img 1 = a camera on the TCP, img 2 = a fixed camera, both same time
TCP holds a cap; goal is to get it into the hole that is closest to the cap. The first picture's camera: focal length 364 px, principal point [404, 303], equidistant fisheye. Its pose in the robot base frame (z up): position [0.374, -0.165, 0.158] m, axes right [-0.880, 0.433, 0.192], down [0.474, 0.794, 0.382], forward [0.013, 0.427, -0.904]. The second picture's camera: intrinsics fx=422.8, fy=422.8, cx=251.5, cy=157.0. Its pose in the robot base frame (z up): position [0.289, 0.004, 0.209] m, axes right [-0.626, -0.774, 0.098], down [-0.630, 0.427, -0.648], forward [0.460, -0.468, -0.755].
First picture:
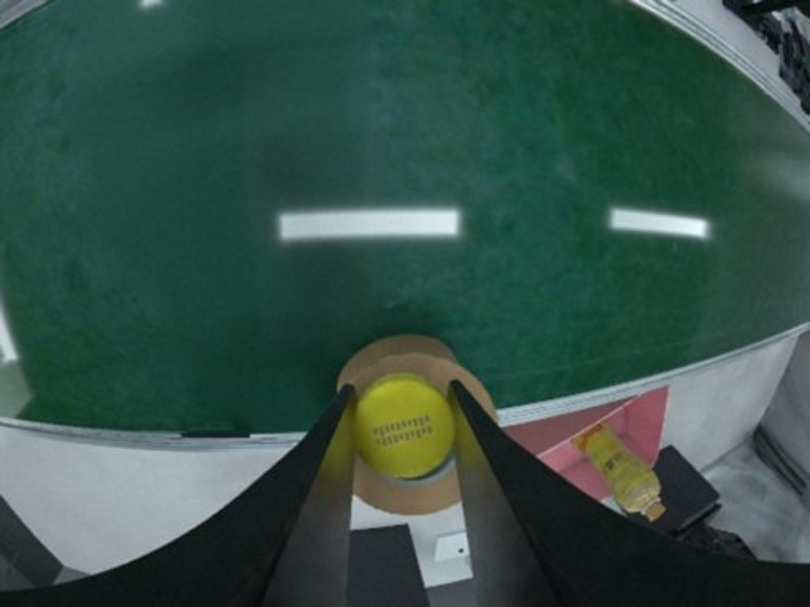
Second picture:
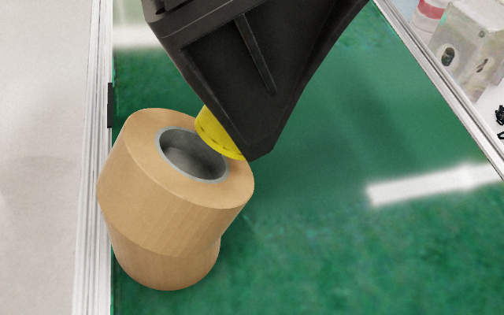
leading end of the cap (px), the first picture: [403, 417]
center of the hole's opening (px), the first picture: [413, 439]
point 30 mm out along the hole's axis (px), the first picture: [418, 466]
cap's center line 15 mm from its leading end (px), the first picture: [403, 427]
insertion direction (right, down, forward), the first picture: [-0.02, 0.10, 0.99]
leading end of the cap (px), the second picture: [224, 137]
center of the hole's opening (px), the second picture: [193, 153]
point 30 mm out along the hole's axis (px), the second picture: [225, 102]
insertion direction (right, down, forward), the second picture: [-0.52, 0.72, 0.46]
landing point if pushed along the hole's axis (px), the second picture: [213, 154]
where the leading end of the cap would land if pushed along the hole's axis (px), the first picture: [402, 411]
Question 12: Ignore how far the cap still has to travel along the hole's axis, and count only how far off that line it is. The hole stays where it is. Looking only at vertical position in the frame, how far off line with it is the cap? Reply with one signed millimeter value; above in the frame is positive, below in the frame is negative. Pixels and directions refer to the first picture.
+11.1 mm
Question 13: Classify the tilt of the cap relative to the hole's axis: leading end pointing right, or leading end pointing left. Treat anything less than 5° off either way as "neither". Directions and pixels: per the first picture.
neither
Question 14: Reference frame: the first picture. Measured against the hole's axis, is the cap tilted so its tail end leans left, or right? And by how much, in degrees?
left, 0.9°
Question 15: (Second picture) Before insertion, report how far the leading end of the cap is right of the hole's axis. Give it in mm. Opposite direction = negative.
8.0
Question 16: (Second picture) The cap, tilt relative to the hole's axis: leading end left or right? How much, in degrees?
0.0°
